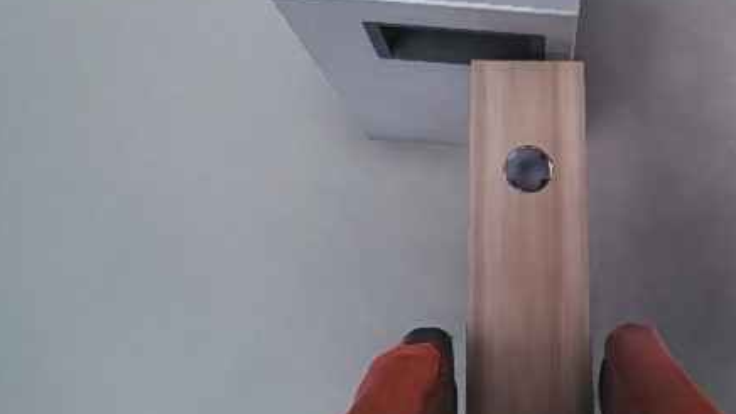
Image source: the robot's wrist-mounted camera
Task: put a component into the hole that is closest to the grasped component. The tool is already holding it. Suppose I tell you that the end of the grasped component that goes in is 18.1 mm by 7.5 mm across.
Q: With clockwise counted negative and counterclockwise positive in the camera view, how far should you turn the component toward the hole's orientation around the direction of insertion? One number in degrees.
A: +2.9°
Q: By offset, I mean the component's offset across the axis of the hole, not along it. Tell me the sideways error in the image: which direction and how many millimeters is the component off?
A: Right, 11.7 mm
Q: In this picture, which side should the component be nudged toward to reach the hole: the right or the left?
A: It should be nudged toward the left.
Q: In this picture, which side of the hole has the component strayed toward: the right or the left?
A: It has strayed toward the right.
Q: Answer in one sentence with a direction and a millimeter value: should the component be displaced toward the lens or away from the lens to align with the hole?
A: It should be displaced 1.5 mm away from the lens.
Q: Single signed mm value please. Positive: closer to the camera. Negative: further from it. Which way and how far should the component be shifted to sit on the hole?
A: -1.5
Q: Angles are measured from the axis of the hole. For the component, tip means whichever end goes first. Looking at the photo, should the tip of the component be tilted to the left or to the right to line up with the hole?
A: To the right.
